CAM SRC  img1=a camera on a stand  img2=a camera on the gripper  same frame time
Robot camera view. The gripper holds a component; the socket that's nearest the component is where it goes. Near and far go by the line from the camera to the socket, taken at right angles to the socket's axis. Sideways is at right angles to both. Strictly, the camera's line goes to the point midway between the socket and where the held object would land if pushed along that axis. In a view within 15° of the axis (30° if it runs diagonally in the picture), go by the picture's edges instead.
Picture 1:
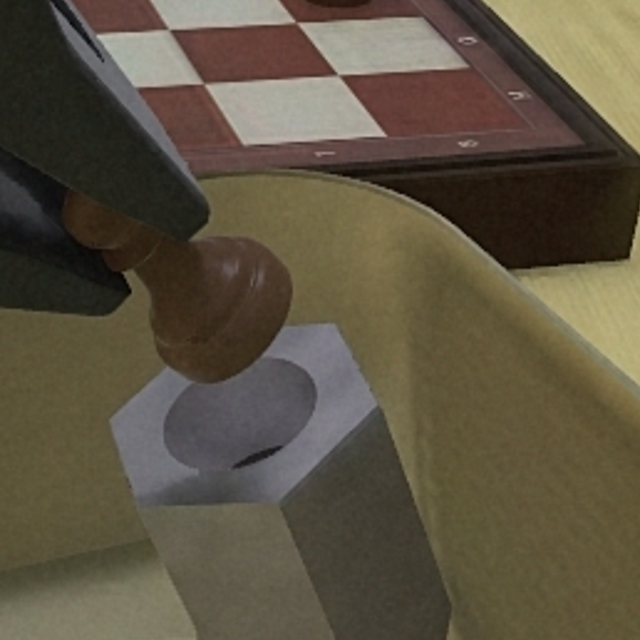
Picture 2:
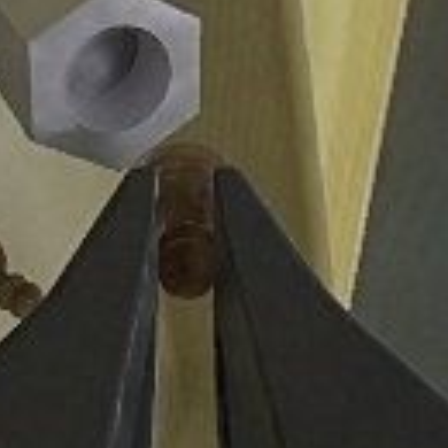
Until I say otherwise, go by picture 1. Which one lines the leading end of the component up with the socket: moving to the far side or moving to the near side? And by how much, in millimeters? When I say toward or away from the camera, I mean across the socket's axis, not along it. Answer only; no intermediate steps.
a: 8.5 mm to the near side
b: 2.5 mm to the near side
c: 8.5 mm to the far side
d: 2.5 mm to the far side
c
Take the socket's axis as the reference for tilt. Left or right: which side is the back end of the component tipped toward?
Left
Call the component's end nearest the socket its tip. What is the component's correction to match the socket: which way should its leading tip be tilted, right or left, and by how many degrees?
Left, 23 degrees
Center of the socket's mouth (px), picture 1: (238, 412)
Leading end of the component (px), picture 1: (235, 321)
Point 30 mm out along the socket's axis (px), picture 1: (132, 161)
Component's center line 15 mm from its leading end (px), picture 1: (118, 226)
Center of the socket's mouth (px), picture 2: (118, 79)
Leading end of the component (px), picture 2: (184, 187)
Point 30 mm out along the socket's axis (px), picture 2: (211, 180)
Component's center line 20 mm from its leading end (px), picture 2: (184, 282)
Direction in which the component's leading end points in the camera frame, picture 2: [0.01, -0.33, 0.94]
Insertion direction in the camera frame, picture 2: [-0.39, -0.29, 0.87]
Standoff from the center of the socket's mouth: 16.4 mm
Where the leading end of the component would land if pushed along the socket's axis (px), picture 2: (137, 133)
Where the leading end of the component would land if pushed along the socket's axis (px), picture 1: (289, 454)
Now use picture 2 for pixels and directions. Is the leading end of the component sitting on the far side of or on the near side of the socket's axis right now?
Far side
